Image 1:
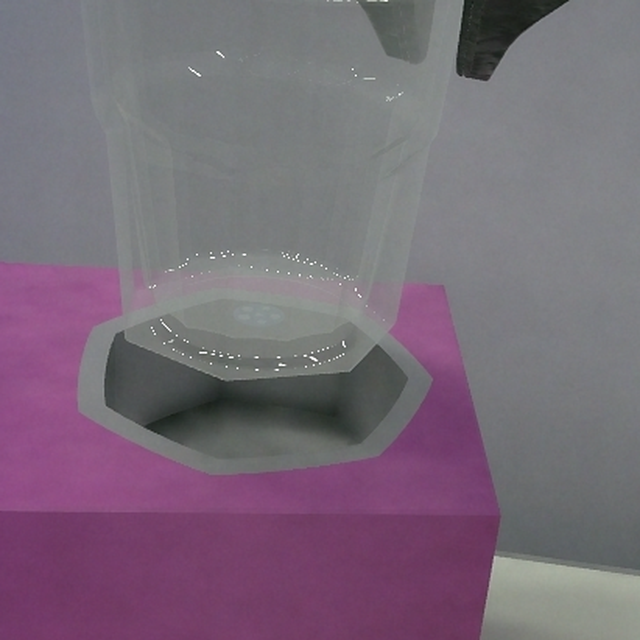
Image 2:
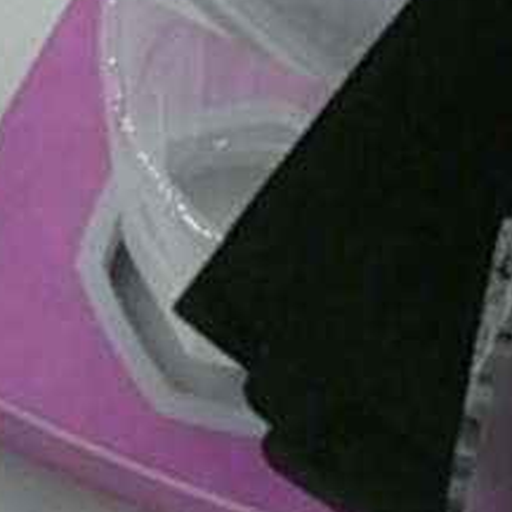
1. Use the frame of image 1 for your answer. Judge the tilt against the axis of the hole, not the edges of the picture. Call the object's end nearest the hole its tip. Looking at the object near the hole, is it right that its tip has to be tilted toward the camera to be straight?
No
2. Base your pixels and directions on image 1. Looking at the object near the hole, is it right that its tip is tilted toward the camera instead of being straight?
Yes
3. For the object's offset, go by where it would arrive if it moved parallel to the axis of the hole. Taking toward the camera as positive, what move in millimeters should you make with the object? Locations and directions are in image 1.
0.9 mm
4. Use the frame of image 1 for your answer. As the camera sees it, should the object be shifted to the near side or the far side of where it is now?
the near side
